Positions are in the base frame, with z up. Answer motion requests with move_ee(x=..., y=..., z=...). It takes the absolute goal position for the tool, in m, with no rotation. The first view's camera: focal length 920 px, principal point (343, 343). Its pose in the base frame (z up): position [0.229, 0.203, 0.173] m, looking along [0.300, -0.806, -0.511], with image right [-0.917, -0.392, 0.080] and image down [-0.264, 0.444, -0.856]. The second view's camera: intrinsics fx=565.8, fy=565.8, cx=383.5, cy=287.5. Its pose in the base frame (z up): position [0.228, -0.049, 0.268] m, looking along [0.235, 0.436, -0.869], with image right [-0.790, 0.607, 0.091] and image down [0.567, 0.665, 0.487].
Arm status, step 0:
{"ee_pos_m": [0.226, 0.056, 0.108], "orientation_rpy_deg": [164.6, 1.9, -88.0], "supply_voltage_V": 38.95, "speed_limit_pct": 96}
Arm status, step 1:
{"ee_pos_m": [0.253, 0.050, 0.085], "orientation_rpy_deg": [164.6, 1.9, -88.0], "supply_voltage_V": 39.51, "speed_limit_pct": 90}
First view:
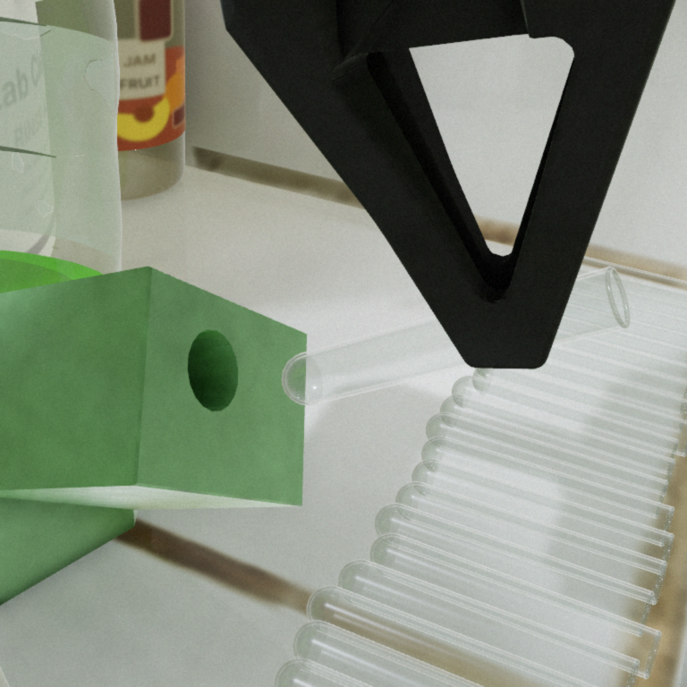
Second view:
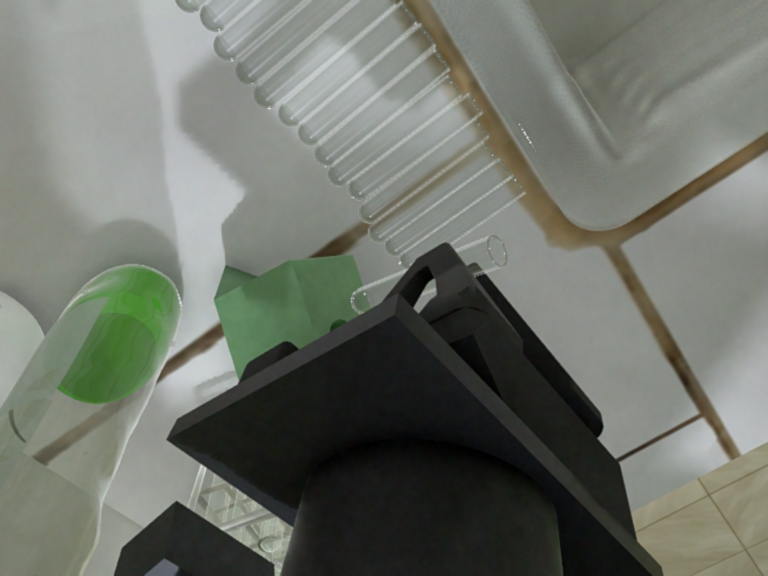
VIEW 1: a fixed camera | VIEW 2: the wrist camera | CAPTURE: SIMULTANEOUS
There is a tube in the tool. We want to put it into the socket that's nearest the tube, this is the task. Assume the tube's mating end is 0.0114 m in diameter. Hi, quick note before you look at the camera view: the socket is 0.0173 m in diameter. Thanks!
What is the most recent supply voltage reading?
39.51 V
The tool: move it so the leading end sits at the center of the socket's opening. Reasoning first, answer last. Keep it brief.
Now at [0.253, 0.050, 0.085]
Move by [0.013, 0.008, 0.004]
x: 0.253 + 0.013 = 0.266
y: 0.050 + 0.008 = 0.058
z: 0.085 + 0.004 = 0.089
Final answer: move_ee(x=0.266, y=0.058, z=0.089)
